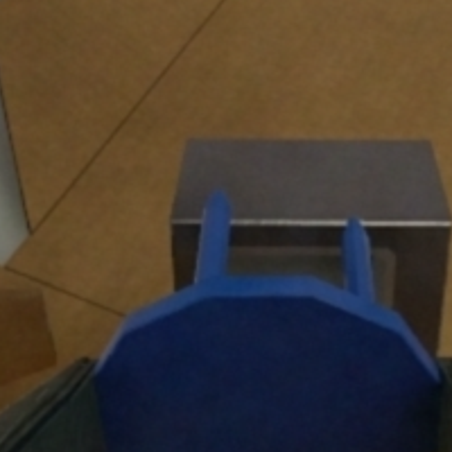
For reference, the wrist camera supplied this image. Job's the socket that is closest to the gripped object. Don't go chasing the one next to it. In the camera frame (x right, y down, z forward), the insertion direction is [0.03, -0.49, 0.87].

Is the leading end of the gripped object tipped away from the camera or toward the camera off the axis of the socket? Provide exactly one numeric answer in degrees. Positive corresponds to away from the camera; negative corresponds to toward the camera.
-6
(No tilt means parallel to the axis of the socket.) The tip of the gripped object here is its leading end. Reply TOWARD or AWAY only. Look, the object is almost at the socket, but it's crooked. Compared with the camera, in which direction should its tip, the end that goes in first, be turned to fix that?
AWAY
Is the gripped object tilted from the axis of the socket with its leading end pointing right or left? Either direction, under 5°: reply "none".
none
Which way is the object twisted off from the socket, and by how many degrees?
Clockwise, 14°
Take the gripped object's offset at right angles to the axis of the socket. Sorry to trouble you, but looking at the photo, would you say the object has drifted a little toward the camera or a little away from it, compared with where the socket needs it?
toward
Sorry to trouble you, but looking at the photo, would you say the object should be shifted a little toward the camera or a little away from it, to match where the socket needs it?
away
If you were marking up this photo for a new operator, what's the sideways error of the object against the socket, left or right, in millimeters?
Left, 5.3 mm
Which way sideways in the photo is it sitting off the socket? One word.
left
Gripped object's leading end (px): [270, 258]
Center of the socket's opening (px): [297, 324]
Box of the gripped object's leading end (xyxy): [184, 185, 362, 324]
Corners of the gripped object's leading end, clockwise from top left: [213, 185], [362, 216], [321, 324], [184, 297]
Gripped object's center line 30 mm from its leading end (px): [266, 384]
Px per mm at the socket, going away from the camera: 4.0
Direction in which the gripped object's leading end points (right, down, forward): [0.03, -0.58, 0.81]
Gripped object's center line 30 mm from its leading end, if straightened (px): [266, 369]
